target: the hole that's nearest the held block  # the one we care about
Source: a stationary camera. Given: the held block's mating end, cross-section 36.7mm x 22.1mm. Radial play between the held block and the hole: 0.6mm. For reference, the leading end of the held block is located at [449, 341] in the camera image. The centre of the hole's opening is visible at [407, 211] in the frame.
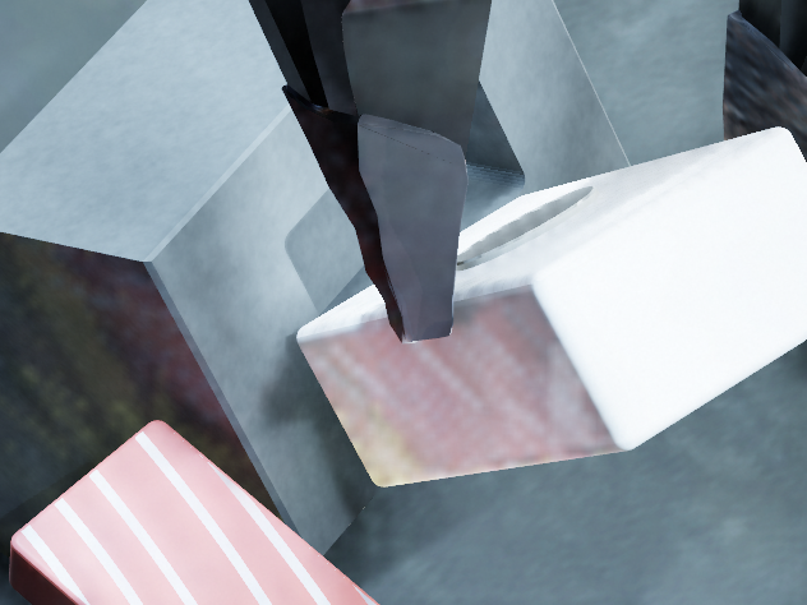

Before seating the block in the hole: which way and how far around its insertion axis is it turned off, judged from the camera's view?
clockwise 13°

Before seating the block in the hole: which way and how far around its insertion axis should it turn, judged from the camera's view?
counterclockwise 13°

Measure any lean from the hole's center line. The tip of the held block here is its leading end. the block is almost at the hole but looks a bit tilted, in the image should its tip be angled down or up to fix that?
its tip should be angled up.

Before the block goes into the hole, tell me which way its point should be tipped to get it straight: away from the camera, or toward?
Toward

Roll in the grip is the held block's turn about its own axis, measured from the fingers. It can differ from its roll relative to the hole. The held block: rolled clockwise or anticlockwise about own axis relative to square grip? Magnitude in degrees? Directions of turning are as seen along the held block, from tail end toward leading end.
19° anticlockwise

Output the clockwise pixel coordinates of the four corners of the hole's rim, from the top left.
[460, 42], [528, 182], [353, 381], [280, 241]

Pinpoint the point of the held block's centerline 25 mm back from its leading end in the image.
[534, 322]

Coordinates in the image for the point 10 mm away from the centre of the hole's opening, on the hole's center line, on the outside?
[466, 222]

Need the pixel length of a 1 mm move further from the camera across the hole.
5.5

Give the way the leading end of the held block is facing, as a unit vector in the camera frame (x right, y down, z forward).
[-0.35, 0.13, 0.93]

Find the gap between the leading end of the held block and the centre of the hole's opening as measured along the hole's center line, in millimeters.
10.4

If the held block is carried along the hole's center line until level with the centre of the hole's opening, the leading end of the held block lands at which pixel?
[389, 327]
